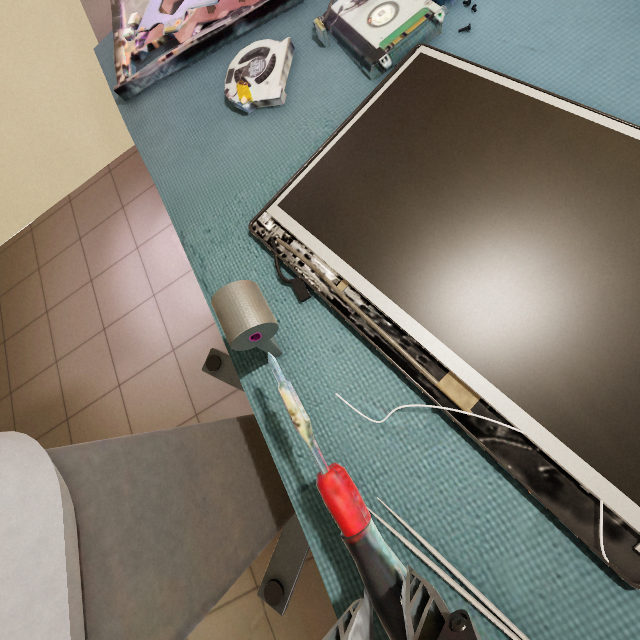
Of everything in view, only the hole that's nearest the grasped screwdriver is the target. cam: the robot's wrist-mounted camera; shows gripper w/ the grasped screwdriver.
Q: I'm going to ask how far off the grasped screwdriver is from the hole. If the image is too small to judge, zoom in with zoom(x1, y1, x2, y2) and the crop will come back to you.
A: zoom(200, 310, 300, 410)
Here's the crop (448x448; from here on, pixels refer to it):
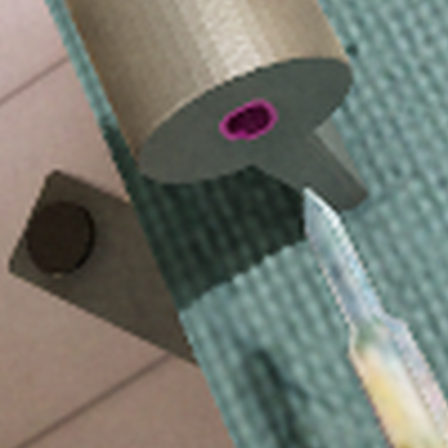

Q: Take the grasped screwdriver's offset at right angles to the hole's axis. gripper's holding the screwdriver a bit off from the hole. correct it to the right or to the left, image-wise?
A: to the left

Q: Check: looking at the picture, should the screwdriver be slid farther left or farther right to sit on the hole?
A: Farther left

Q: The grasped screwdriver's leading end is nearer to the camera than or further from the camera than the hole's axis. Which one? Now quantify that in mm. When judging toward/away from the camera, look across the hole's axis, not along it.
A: 4 mm further

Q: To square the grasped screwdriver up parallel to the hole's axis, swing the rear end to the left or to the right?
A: Left
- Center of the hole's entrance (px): [249, 121]
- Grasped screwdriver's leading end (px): [303, 190]
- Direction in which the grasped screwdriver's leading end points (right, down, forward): [-0.53, -0.82, 0.22]
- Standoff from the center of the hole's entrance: 11 mm
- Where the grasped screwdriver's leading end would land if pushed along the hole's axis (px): [270, 123]
